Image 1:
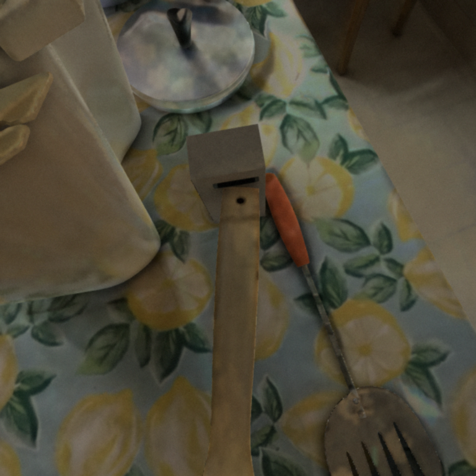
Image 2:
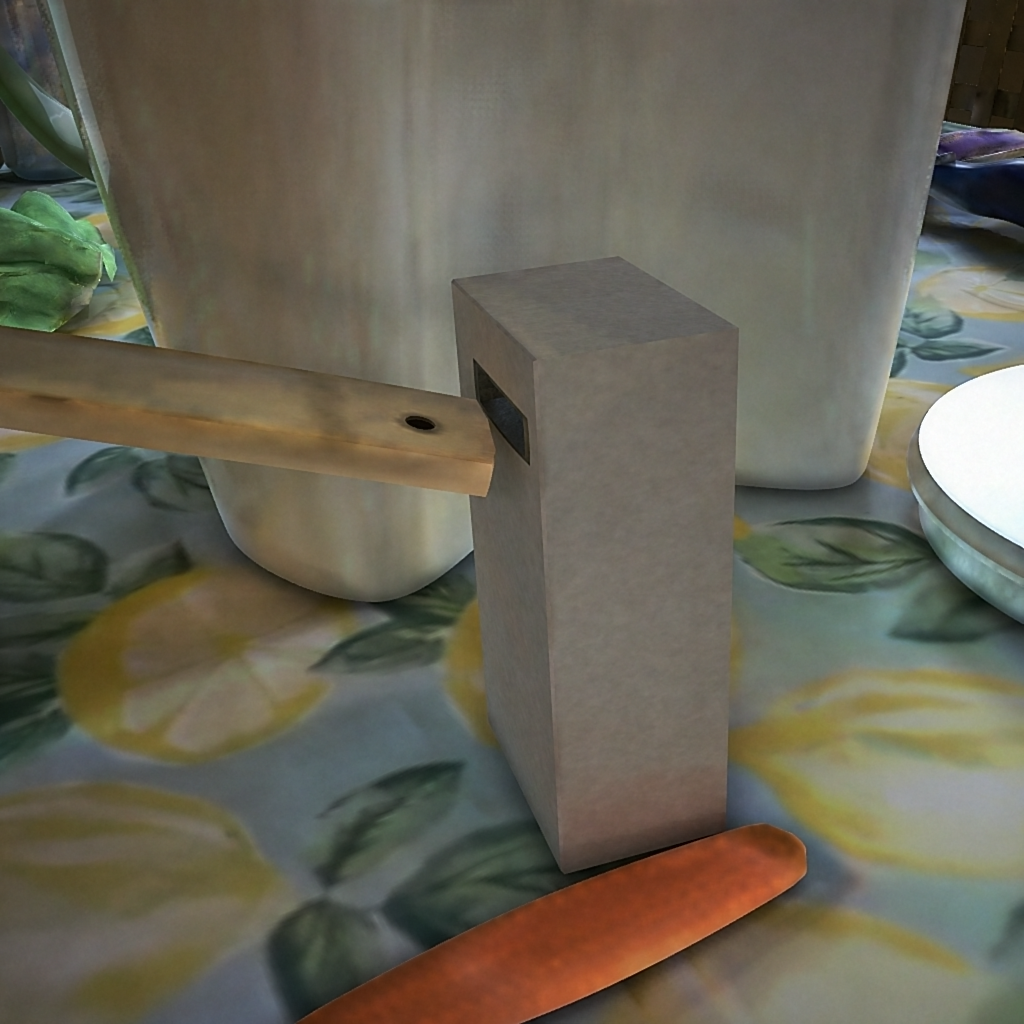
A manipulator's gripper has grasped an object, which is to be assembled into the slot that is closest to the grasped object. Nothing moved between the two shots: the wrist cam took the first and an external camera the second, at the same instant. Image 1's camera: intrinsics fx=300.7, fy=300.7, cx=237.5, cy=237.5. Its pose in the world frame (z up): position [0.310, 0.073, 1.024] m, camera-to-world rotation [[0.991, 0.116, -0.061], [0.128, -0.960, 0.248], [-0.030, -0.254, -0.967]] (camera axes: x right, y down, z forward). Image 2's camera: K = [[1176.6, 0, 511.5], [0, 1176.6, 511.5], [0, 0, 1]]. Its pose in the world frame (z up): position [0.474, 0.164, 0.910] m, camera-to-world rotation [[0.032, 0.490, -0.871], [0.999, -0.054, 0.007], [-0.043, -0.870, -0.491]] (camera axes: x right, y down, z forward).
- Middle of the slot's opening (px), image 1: (236, 183)
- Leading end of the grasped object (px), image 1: (240, 189)
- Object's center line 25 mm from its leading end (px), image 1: (239, 217)
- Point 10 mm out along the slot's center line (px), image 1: (237, 195)
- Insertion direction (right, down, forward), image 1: [-0.14, -0.96, 0.26]
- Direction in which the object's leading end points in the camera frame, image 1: [0.03, -0.86, 0.51]
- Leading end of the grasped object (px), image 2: (490, 448)
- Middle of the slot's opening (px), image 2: (500, 410)
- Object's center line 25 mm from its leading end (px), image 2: (344, 426)
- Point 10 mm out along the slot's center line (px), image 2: (443, 420)
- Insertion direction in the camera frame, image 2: [0.95, -0.18, 0.24]
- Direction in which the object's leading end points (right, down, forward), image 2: [0.96, 0.14, 0.23]
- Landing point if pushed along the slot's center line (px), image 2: (506, 445)
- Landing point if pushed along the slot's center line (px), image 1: (239, 185)
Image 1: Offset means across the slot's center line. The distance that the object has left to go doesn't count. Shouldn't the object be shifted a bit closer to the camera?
Yes
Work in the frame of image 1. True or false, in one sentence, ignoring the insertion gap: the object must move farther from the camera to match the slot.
False, it must not move farther from the camera.
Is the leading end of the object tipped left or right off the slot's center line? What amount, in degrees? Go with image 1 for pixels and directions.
8° right
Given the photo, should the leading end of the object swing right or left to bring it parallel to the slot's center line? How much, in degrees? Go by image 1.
8° left
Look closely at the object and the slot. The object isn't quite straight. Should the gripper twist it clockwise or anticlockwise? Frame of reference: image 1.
anticlockwise
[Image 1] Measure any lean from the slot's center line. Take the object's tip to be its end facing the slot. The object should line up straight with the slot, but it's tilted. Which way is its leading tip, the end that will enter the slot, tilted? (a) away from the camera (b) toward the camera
a
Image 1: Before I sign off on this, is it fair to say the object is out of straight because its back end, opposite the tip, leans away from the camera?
No
